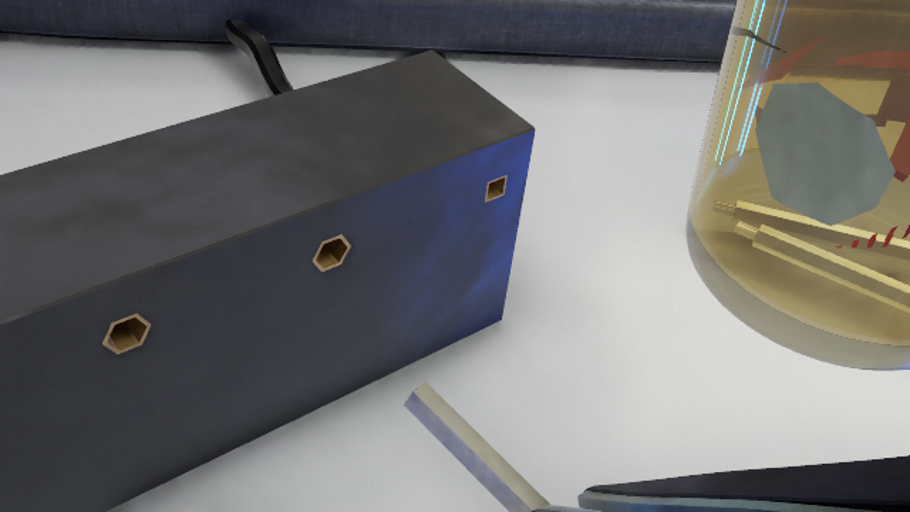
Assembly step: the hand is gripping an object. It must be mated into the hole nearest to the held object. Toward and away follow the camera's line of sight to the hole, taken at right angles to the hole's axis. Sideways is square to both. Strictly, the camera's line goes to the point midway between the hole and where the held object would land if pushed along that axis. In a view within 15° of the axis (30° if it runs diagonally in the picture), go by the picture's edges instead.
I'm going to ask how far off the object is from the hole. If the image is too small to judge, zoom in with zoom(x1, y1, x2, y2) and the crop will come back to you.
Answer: zoom(220, 122, 610, 512)
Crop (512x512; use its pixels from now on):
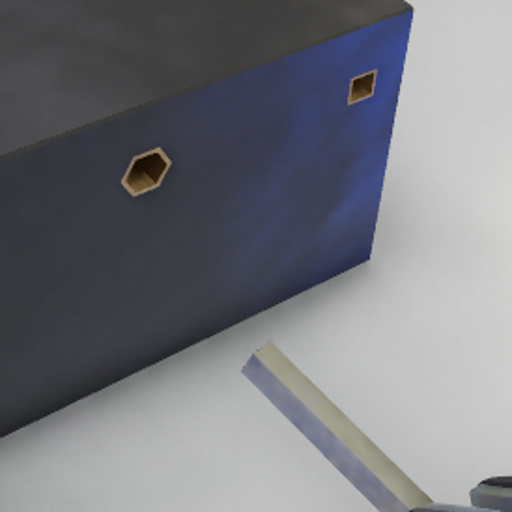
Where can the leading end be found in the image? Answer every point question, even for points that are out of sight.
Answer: (257, 358)
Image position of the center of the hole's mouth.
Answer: (146, 172)
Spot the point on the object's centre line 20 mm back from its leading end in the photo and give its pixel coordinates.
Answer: (383, 484)
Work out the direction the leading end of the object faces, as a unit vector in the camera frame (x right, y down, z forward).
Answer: [-0.69, -0.63, 0.36]
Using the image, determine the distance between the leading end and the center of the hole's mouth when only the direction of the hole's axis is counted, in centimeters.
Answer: 3.07 cm
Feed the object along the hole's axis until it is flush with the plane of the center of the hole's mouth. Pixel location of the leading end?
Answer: (117, 202)
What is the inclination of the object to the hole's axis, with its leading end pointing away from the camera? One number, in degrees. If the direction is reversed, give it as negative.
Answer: -13
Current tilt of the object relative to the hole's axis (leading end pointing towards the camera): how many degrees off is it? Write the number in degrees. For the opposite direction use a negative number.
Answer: +13
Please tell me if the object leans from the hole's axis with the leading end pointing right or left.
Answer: Left
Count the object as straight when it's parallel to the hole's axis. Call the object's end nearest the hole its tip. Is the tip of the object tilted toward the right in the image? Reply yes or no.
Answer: no
